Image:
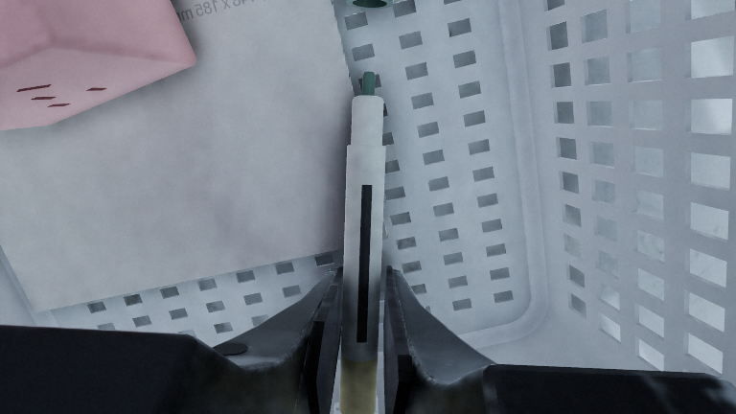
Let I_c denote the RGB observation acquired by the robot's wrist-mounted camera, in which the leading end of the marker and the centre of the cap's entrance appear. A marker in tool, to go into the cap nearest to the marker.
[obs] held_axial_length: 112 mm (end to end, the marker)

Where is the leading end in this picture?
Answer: (369, 71)
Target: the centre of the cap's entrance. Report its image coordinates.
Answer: (369, 3)
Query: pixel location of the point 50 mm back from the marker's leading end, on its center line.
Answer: (363, 230)
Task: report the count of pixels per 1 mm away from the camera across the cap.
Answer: 0.9
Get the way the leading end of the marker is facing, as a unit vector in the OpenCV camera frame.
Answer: [0.03, -0.99, -0.10]
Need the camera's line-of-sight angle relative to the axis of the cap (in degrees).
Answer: 77 deg
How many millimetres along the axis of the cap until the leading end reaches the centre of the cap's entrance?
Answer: 18.6 mm
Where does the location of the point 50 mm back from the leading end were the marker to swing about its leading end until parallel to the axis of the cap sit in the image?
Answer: (364, 225)
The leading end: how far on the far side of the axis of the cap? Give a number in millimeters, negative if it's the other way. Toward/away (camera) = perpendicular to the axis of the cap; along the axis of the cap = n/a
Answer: 3.0
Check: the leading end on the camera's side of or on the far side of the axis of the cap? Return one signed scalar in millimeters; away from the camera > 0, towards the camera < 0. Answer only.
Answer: 3.0
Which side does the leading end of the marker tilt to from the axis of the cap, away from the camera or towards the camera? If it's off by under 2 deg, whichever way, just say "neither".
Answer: Away
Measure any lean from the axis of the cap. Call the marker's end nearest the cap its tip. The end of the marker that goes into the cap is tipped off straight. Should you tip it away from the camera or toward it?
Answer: toward
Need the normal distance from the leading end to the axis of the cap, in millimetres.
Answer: 3.1 mm
